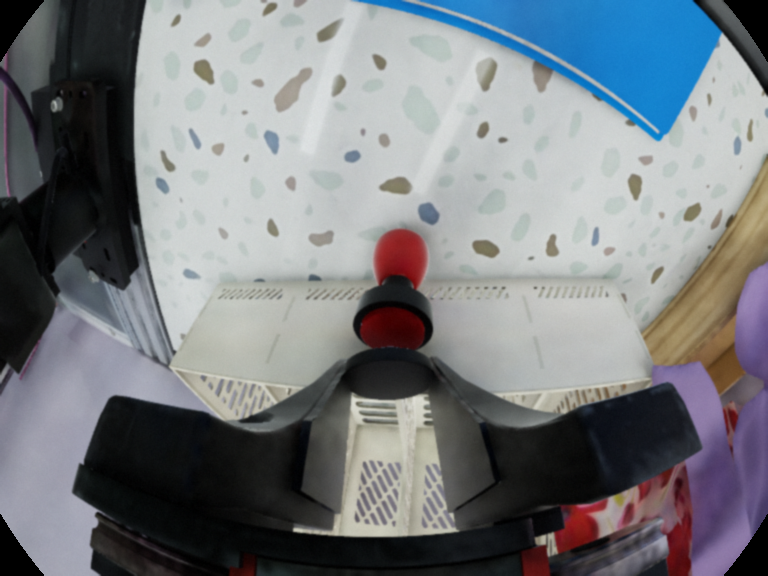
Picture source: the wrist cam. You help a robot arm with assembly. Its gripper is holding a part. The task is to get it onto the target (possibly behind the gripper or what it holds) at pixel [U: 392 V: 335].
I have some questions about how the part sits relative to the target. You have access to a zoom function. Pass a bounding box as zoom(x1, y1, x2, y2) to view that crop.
zoom(320, 310, 450, 440)
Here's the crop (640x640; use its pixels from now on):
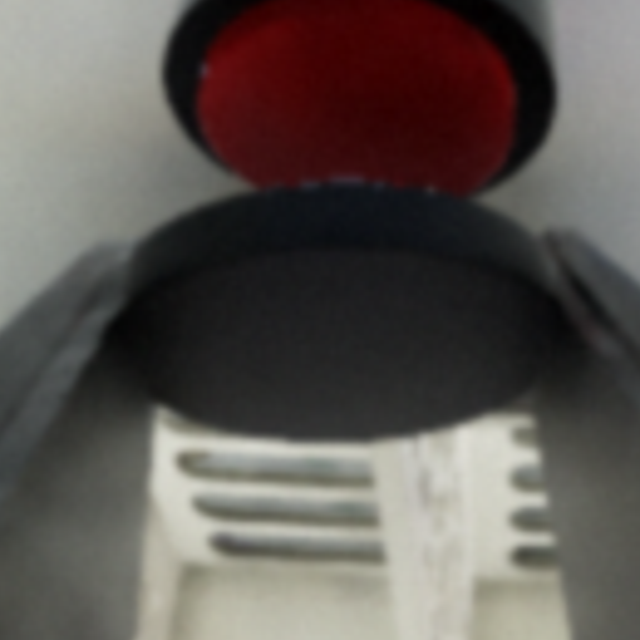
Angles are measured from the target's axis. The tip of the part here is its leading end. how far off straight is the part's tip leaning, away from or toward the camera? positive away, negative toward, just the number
-4°
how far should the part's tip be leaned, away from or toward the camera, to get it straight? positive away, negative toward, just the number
+4°
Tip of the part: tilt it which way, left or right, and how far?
7° to the right
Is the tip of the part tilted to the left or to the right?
The tip is tilted to the left.
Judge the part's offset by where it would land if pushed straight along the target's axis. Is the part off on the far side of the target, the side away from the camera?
Yes
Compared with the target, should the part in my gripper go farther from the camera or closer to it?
It should go closer to the camera.
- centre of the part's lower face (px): (337, 296)
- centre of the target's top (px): (354, 126)
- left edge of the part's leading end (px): (116, 291)
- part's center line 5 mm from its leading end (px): (338, 344)
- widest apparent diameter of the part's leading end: 439 px
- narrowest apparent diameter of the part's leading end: 210 px
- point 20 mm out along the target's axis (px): (333, 299)
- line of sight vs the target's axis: 51°
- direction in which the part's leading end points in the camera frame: [-0.01, -0.72, 0.69]
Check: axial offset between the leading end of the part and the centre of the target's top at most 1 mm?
no
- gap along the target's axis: 17.5 mm
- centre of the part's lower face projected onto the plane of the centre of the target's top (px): (354, 147)
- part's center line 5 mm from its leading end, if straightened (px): (331, 342)
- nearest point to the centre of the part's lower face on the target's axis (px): (336, 276)
